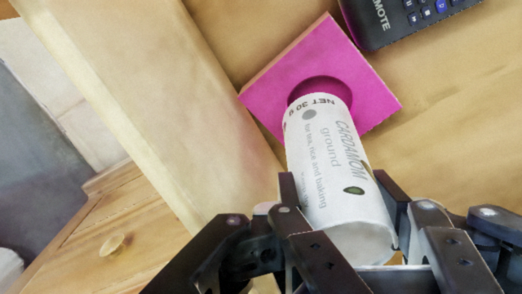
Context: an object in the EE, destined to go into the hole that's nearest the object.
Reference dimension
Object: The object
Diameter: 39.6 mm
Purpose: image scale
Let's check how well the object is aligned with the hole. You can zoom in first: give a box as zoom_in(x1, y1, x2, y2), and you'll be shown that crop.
zoom_in(160, 14, 440, 294)
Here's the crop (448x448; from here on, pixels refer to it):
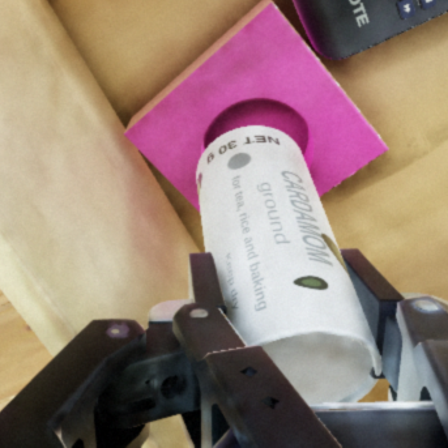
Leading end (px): (249, 170)
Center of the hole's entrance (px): (256, 152)
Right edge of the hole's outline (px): (313, 145)
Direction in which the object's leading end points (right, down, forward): [-0.03, -0.64, 0.76]
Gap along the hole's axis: 19.3 mm
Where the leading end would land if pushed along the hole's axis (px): (247, 151)
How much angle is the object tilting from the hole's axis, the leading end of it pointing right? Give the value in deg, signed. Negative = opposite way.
-5
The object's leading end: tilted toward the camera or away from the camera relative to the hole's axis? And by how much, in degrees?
13° toward
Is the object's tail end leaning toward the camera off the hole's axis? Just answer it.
No
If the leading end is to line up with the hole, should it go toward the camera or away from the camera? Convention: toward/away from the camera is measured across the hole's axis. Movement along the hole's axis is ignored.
Away
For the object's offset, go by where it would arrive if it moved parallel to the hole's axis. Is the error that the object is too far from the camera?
No
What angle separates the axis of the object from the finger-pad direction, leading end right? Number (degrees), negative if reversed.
-1
